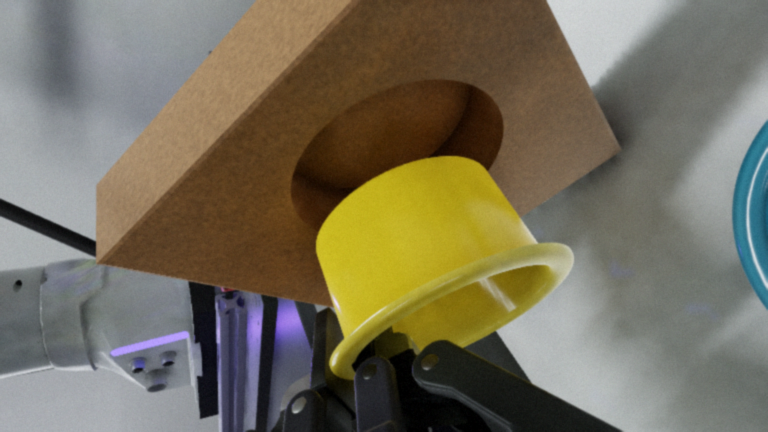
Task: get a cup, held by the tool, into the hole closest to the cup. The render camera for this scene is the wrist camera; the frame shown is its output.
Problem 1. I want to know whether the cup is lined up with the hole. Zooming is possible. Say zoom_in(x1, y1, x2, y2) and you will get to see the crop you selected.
zoom_in(150, 0, 530, 380)
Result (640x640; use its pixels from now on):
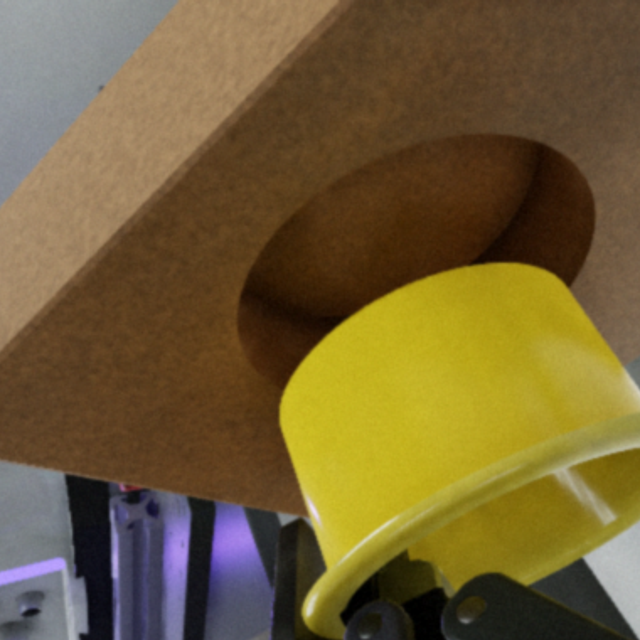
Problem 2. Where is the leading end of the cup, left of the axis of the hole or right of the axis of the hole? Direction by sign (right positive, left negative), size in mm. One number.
-6.2
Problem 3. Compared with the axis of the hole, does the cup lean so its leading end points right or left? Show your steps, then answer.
Leading end at (425, 363)
30 mm back along its center line: (482, 478)
If it were straight, that would be at (477, 477)
The difference has a component of 4.6 px right
At about 4.86 px/mm, that's 4.6 / 4.86 = 0.9 mm
Its back end leans asin(0.9 / 30) = 2° that way, so its leading end points left
=> Left
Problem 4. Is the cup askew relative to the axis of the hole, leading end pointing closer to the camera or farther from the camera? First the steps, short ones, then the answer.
If it were straight, the cup would be seen about 59° from end-on
It's seen about 63° from end-on
Its back end leans 63 - 59 = 4° farther from the camera, so its leading end points closer to the camera
=> Closer
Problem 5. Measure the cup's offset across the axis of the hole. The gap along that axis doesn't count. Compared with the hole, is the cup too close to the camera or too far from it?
Too far
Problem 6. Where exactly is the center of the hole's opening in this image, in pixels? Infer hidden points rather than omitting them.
(423, 290)
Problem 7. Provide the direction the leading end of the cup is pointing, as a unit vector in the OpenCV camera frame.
[-0.38, -0.79, 0.48]
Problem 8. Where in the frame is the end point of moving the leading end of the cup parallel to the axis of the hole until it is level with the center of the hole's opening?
(419, 349)
